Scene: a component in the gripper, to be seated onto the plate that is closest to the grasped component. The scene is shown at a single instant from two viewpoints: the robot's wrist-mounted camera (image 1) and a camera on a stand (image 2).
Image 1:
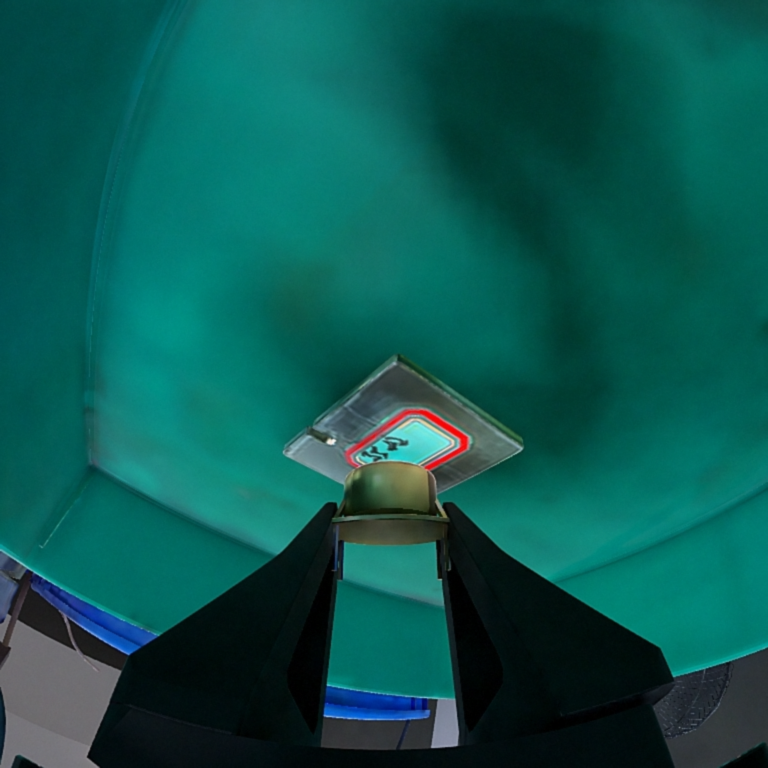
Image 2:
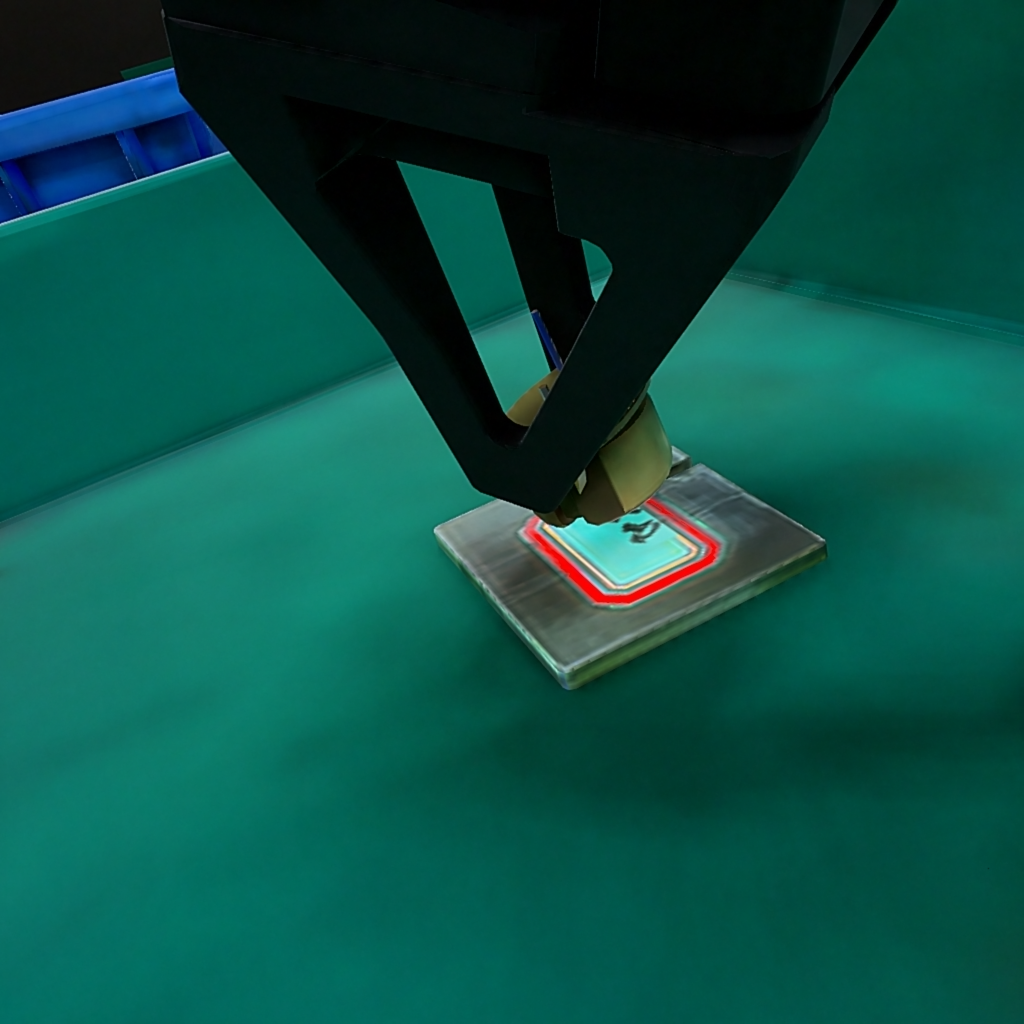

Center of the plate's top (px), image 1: (396, 454)
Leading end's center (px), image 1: (389, 476)
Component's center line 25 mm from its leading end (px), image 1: (390, 560)
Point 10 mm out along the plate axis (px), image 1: (392, 482)
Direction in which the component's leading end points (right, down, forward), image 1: [0.00, -0.80, 0.60]
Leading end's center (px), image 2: (605, 488)
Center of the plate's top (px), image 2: (613, 529)
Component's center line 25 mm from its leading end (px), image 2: (549, 369)
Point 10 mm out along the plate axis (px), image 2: (602, 482)
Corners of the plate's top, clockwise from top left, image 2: (429, 526), (647, 428), (841, 534), (562, 678)
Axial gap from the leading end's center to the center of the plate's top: 8 mm
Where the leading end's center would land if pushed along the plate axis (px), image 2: (614, 526)
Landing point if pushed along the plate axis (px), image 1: (392, 453)
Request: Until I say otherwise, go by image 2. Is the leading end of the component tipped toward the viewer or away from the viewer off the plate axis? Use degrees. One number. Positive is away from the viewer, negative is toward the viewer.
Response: 2
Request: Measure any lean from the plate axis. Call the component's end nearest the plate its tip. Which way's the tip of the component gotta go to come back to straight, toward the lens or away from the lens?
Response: Toward
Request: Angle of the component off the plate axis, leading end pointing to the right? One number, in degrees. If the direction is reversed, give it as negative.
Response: 10
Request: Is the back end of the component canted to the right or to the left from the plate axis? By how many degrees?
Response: Left, 10 deg
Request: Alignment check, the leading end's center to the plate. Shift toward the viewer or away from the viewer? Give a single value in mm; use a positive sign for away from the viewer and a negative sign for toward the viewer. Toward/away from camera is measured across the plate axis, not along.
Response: -1
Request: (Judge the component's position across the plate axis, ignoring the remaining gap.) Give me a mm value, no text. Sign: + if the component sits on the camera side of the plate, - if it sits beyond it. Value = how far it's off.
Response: -1
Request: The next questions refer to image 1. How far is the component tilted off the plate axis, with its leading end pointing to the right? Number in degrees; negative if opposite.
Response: -7
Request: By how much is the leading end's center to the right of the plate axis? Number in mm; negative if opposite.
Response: -1
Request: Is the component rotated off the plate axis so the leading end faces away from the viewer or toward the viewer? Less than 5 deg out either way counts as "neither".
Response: Toward
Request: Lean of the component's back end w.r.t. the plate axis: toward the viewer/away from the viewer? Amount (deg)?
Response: Away, 8 deg
